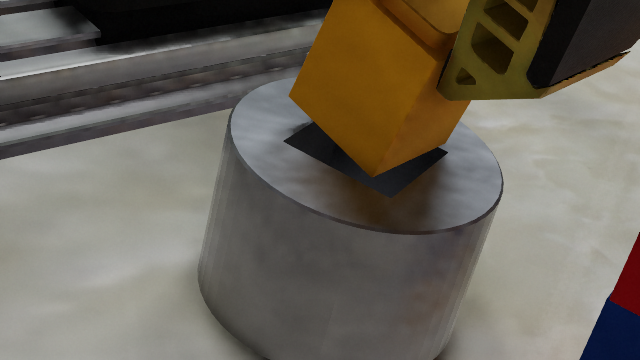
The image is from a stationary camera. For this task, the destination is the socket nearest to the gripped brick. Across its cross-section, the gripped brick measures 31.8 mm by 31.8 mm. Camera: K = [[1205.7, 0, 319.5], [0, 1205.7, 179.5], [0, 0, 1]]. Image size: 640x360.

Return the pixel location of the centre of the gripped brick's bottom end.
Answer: (368, 120)

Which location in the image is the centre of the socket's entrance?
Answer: (367, 146)

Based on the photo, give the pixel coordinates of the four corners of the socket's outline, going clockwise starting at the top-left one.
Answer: (282, 141), (346, 100), (448, 152), (391, 198)

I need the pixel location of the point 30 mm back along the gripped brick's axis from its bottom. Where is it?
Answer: (415, 32)

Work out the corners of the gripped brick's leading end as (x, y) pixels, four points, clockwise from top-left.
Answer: (287, 95), (365, 67), (446, 143), (371, 178)

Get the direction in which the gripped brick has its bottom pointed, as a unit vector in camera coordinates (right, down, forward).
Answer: [-0.36, 0.69, 0.63]

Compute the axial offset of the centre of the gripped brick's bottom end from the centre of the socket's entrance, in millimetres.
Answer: 4.6 mm

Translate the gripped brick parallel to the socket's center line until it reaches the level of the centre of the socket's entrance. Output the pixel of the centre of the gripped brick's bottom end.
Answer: (363, 134)

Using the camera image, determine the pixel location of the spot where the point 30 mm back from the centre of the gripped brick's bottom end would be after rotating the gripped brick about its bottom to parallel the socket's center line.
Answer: (396, 17)

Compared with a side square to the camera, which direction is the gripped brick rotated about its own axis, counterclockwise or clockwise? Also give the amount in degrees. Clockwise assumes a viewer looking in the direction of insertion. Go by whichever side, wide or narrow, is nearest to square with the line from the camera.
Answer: clockwise, 25°

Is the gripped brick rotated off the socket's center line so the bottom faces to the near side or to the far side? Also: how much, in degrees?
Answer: far side, 7°

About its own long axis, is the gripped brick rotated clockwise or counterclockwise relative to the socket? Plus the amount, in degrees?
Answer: clockwise, 10°

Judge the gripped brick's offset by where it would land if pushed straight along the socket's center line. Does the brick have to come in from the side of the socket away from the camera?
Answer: Yes

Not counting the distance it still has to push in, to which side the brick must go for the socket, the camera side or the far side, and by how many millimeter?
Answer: To the camera side, 5.6 mm.

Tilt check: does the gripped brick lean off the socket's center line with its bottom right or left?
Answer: left

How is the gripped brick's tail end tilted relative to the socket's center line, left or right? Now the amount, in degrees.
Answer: right, 10°
